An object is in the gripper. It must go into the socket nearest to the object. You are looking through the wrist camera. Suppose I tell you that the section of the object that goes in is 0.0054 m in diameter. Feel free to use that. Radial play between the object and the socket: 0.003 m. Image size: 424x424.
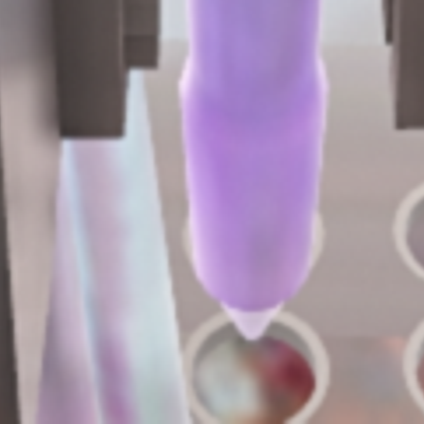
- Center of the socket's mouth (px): (254, 370)
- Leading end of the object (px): (251, 333)
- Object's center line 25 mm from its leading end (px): (253, 203)
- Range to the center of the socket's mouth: 19.8 cm
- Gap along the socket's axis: 1.0 mm
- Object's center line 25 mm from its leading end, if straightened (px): (253, 153)
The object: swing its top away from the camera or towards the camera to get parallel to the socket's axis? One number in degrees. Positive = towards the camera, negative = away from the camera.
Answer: -11
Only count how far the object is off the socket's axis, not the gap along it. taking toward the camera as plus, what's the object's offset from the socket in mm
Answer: -3.1 mm
